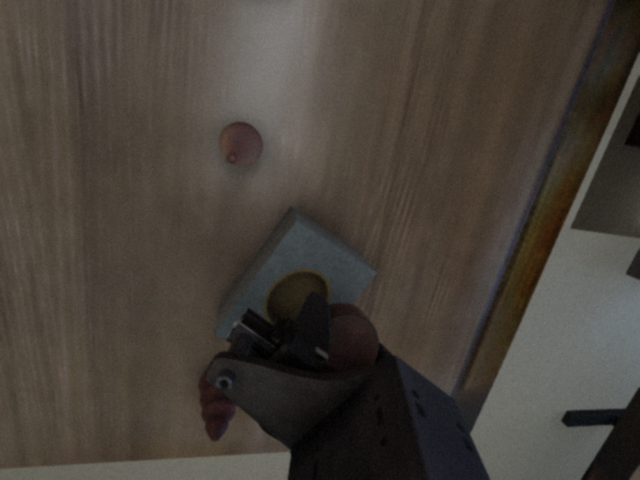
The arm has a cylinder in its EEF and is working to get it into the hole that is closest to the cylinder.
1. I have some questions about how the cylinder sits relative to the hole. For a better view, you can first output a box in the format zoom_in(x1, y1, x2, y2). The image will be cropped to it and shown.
zoom_in(200, 230, 380, 410)
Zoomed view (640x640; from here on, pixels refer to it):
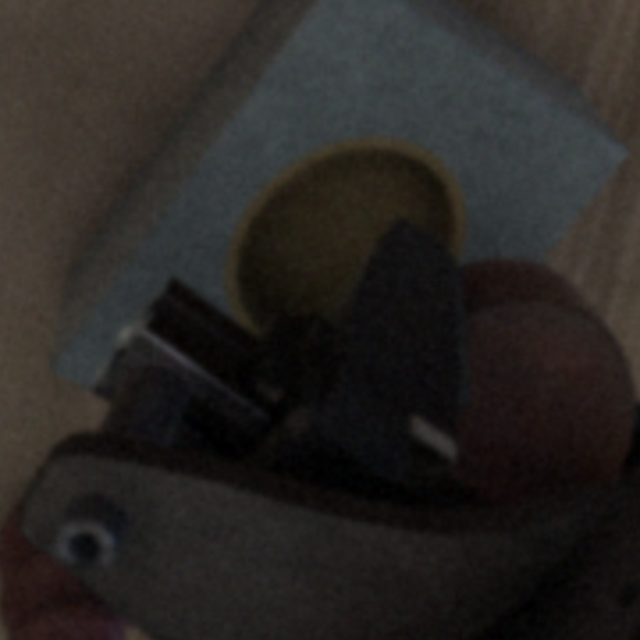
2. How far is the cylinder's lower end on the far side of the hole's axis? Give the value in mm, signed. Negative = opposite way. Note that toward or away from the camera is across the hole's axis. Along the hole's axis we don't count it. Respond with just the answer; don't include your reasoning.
5
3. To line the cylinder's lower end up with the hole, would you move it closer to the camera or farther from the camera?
closer
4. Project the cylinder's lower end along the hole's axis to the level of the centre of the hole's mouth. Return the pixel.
(430, 250)
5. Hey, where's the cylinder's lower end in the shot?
(478, 384)
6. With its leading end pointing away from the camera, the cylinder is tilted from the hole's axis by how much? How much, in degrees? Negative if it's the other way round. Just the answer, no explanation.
14
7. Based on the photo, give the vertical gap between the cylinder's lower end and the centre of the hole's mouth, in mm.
38 mm
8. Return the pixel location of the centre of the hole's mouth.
(347, 252)
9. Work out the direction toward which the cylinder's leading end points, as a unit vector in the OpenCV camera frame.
[-0.11, -0.12, 0.99]
